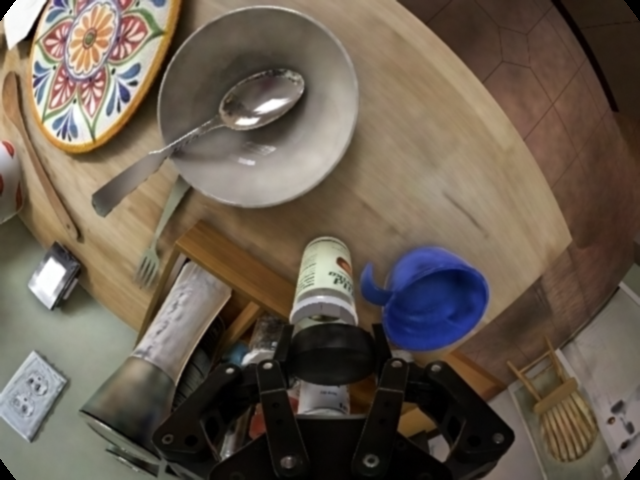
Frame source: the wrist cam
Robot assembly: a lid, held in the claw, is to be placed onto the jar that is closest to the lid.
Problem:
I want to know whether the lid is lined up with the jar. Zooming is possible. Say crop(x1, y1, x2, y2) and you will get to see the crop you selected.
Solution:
crop(240, 230, 420, 410)
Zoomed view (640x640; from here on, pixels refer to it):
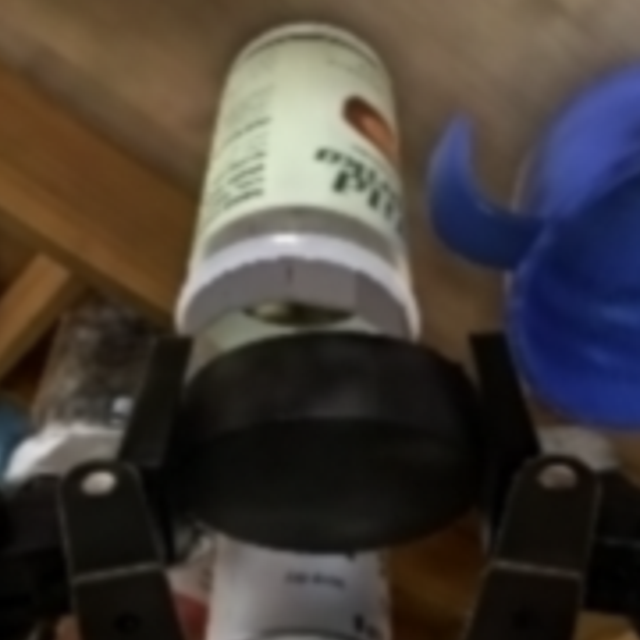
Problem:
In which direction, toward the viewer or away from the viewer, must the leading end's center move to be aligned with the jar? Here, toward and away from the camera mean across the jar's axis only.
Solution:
Away
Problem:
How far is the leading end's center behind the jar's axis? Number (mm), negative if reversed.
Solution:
-6.6
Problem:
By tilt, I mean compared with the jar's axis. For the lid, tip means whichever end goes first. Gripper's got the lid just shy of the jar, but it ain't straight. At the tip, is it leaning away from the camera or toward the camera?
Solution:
Toward
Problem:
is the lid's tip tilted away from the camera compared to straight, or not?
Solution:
no
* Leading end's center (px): (329, 417)
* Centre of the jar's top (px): (294, 384)
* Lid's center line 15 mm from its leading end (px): (329, 494)
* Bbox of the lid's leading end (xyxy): [180, 328, 478, 485]
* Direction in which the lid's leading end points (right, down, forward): [0.03, -0.58, 0.81]
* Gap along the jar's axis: 13.5 mm
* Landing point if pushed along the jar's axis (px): (330, 361)
